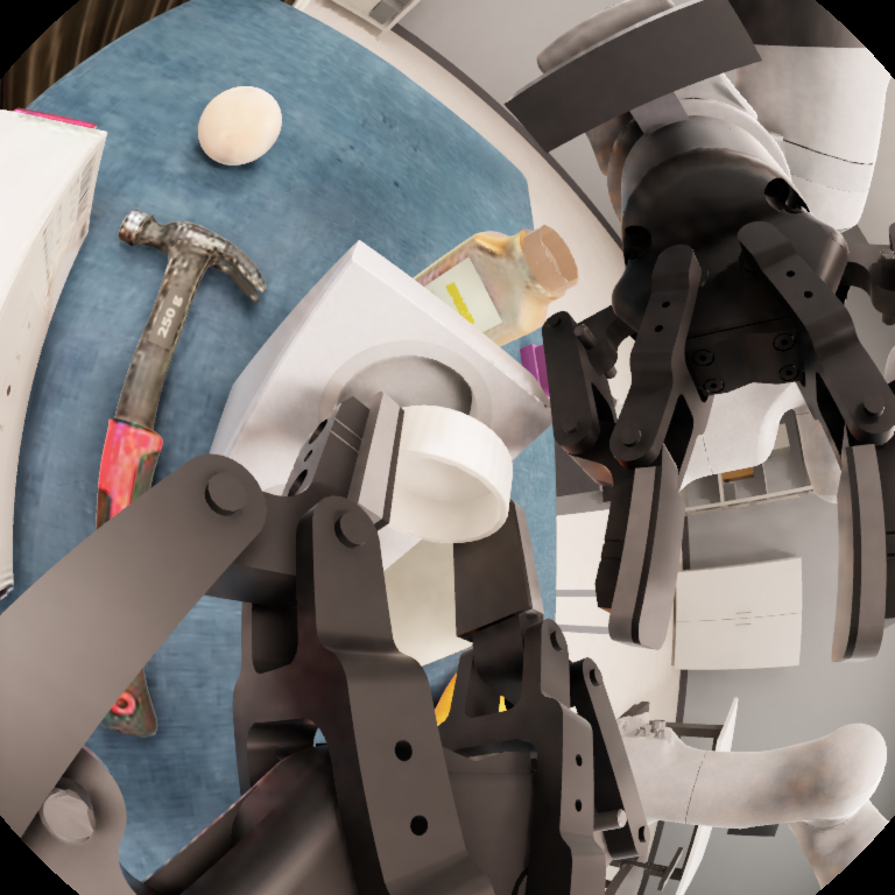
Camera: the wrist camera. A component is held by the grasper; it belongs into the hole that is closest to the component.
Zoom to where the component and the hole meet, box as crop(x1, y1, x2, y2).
crop(260, 320, 560, 620)
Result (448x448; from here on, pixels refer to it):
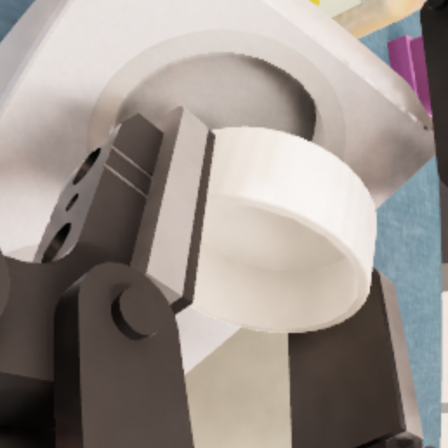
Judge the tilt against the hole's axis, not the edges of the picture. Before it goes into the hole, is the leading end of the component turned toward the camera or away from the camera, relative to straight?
toward
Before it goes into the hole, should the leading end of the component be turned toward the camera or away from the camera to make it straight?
away
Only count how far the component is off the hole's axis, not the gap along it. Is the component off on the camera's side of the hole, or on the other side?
the other side
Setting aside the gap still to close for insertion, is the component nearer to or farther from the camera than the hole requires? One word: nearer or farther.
farther
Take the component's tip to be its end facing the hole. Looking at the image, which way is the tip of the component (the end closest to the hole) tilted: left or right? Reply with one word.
right
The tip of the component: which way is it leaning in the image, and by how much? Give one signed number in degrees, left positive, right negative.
-20°
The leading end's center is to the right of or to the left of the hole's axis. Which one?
right
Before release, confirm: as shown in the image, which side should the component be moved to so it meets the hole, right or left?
Left
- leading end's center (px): (268, 204)
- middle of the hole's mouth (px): (217, 152)
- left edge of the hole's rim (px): (111, 168)
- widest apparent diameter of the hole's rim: 216 px
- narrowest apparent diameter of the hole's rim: 179 px
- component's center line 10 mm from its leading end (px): (255, 248)
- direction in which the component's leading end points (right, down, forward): [0.20, -0.74, 0.64]
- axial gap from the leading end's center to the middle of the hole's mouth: 16.7 mm
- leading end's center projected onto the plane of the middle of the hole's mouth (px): (257, 152)
